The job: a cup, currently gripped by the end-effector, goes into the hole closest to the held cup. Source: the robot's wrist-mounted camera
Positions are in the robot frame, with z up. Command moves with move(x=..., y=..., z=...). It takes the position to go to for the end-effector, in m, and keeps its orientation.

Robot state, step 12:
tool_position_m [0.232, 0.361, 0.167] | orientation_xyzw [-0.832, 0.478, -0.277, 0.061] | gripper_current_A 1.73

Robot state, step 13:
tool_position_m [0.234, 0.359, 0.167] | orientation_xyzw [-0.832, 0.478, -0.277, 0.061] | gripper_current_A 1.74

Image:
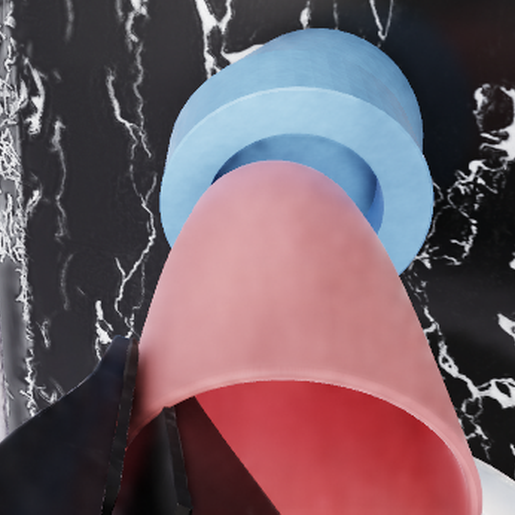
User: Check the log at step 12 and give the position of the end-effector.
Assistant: [0.232, 0.361, 0.167]
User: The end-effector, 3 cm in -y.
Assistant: move(x=0.234, y=0.329, z=0.167)
